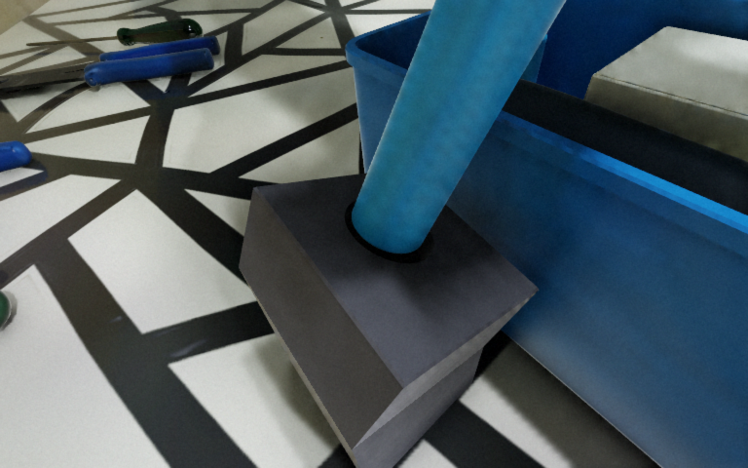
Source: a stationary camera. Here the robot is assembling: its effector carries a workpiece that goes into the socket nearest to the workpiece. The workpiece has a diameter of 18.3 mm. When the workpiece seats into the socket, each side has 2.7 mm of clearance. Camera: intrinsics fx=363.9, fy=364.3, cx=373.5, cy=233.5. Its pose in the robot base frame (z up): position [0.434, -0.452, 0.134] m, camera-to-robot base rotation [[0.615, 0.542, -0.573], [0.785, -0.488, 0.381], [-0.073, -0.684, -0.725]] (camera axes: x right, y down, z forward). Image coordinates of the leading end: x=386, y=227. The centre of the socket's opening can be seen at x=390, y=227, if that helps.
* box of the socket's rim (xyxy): [344, 197, 433, 263]
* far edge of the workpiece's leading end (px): x=396, y=208
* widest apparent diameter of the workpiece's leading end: 76 px
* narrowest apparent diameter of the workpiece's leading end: 45 px
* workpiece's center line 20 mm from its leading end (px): x=421, y=156
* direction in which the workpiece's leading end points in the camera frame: [-0.34, 0.72, 0.61]
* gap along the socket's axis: 1.3 mm
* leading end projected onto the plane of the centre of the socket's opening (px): x=384, y=231
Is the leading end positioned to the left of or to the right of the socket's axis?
left
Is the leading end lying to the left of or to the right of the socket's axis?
left
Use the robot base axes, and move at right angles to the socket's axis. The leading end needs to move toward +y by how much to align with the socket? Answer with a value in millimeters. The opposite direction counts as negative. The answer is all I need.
2.2
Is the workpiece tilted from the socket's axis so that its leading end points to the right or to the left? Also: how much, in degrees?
0 degrees
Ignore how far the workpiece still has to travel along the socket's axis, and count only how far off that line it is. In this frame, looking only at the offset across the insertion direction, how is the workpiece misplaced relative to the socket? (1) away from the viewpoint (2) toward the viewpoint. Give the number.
2
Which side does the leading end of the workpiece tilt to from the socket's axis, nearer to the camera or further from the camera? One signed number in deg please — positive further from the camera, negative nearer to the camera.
1
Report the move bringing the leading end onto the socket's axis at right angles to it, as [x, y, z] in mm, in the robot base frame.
[-0.7, 2.2, -0.9]
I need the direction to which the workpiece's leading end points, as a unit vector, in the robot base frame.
[-0.17, -0.38, -0.91]
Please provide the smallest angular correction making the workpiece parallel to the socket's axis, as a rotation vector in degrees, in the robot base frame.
[-1, 0, 0]
